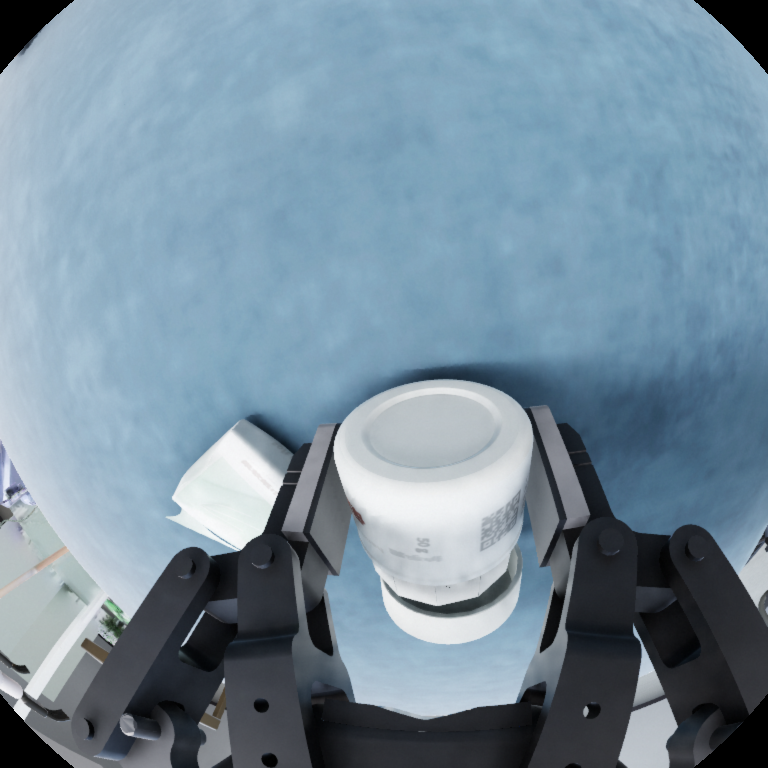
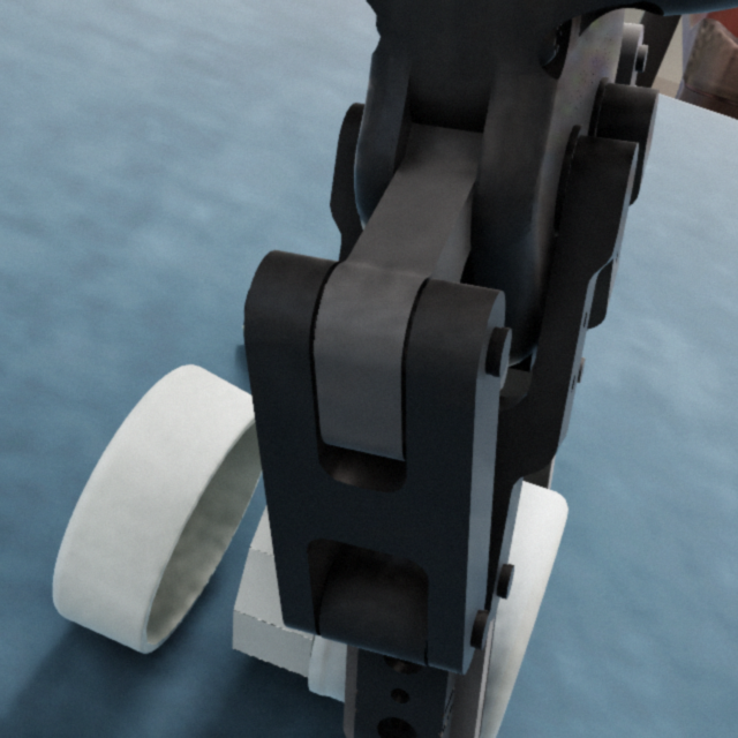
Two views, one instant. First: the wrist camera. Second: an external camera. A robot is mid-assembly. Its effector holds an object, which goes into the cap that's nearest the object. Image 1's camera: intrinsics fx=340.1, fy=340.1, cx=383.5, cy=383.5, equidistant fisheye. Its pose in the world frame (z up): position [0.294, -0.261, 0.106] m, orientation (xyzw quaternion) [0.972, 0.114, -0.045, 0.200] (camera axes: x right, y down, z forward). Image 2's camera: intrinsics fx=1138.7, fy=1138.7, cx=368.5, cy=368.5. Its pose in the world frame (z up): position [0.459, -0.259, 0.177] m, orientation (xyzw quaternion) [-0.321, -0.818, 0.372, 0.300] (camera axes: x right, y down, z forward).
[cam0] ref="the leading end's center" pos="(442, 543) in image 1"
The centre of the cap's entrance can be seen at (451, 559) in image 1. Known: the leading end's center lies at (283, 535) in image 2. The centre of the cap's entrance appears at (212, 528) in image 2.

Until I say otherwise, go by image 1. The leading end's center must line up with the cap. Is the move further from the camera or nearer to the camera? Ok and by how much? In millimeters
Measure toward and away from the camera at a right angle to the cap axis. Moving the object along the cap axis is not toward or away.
4 mm further
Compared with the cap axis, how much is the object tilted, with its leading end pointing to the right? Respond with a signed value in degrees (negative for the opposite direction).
1
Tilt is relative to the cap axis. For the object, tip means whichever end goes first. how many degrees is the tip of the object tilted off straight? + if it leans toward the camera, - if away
-8°
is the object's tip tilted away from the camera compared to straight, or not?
yes
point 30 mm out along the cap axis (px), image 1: (449, 496)
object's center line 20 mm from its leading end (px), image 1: (438, 503)
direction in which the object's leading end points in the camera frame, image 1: [0.16, 0.88, 0.44]
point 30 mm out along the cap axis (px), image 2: (352, 599)
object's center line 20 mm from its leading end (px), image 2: (382, 571)
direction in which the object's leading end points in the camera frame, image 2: [-0.93, -0.31, 0.18]
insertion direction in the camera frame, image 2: [-0.90, -0.43, 0.12]
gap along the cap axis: 13 mm
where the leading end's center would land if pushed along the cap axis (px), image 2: (223, 505)
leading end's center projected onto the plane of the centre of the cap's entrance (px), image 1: (442, 567)
